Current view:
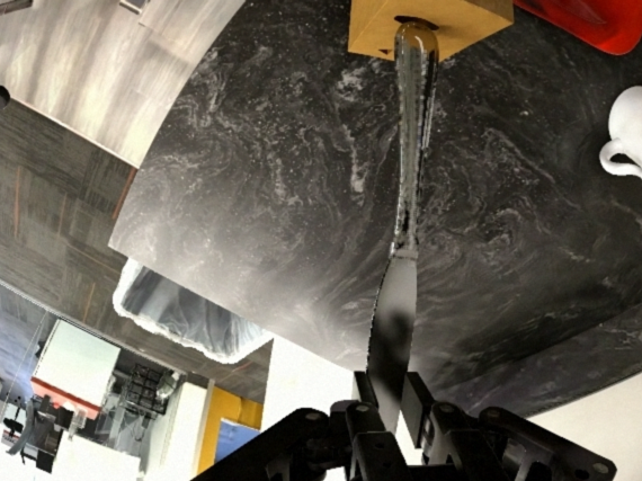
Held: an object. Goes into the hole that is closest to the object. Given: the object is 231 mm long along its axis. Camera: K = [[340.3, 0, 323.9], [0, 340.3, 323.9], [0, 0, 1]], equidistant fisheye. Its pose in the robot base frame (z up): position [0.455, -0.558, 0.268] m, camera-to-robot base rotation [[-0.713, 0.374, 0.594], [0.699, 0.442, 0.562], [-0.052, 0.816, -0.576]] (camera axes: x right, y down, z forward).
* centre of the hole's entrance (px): (416, 23)
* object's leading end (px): (417, 23)
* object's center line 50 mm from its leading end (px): (415, 111)
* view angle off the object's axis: 55°
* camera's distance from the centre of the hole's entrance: 18.7 cm
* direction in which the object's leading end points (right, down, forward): [0.07, -0.96, -0.29]
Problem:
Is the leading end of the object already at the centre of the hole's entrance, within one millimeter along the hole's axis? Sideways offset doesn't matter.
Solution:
yes
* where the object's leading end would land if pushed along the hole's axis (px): (417, 22)
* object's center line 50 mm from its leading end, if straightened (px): (412, 113)
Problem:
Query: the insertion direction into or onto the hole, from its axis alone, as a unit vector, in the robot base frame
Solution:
[-0.62, -0.57, -0.55]
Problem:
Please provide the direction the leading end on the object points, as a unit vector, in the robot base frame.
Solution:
[-0.58, -0.53, -0.62]
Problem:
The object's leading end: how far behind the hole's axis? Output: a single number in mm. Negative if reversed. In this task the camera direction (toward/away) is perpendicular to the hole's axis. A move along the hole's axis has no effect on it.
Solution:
-0.1
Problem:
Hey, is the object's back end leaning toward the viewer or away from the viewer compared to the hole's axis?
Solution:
toward
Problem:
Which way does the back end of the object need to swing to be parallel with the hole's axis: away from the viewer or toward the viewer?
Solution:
away
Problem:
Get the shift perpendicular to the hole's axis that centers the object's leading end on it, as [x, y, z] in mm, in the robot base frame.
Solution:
[0.2, -0.1, -0.1]
